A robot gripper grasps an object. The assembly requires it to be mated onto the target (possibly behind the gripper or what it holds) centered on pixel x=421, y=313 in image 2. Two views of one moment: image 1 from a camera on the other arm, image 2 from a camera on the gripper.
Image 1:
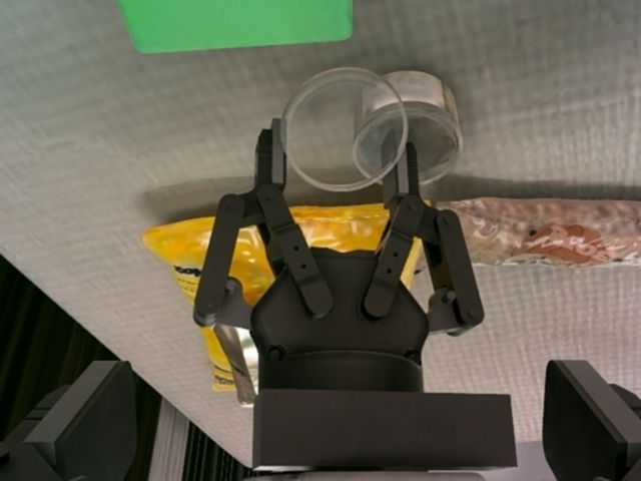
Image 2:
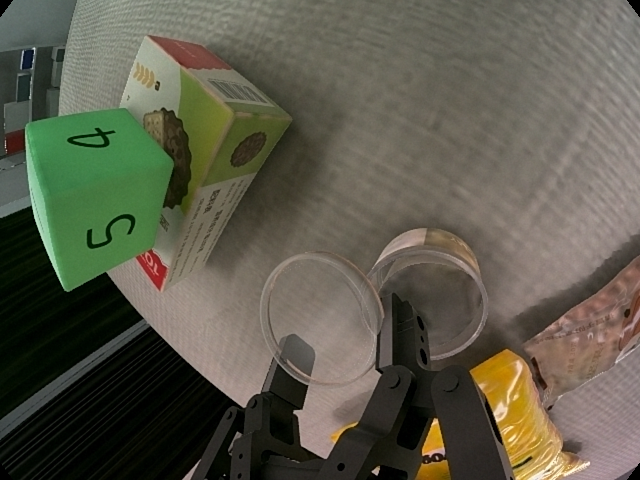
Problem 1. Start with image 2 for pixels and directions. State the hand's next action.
Swing the object's back end 14.3° to the right and 17.4° further from the camera, pivoting on its leading end. Move the object 0.0401 m to the right and 0.0177 m nearer to the camera. Then guide it straight on.
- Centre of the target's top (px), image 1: (407, 151)
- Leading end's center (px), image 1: (343, 129)
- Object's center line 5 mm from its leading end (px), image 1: (345, 133)
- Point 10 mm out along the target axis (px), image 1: (408, 165)
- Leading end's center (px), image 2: (319, 321)
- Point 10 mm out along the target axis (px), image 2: (418, 327)
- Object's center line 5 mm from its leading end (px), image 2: (312, 323)
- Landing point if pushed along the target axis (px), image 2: (329, 306)
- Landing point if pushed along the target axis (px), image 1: (343, 113)
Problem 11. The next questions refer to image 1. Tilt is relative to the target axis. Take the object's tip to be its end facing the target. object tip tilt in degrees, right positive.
-9.9
